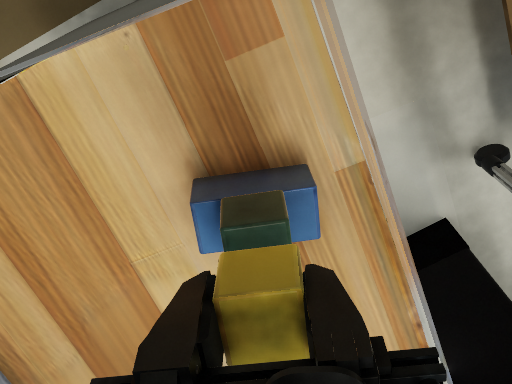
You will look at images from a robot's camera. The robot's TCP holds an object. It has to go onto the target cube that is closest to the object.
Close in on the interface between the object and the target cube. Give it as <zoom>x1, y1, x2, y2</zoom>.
<zoom>140, 150, 350, 360</zoom>
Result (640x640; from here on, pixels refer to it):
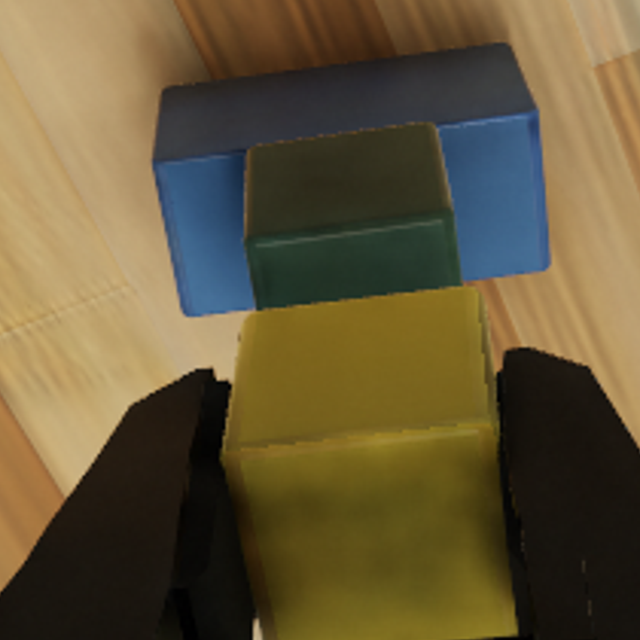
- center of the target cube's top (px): (362, 320)
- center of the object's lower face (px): (378, 398)
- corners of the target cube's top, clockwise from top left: (241, 240), (454, 210), (476, 395), (275, 423)
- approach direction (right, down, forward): [-0.05, -0.43, 0.90]
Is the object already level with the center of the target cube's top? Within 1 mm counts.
no
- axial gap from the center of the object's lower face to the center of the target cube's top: 24 mm
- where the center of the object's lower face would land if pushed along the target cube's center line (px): (367, 298)
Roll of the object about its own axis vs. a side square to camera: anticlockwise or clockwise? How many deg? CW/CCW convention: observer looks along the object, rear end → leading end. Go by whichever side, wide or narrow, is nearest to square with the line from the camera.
anticlockwise, 9°
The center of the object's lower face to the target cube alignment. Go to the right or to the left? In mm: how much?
left, 1 mm
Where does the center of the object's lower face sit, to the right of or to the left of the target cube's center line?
right
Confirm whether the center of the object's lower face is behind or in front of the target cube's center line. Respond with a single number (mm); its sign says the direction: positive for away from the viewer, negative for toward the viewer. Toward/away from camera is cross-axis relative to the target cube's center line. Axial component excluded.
-3
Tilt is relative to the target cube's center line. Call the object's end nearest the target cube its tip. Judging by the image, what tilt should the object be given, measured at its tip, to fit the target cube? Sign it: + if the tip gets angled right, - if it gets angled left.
-4°
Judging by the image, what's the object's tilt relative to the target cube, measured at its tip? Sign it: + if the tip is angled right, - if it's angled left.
4°
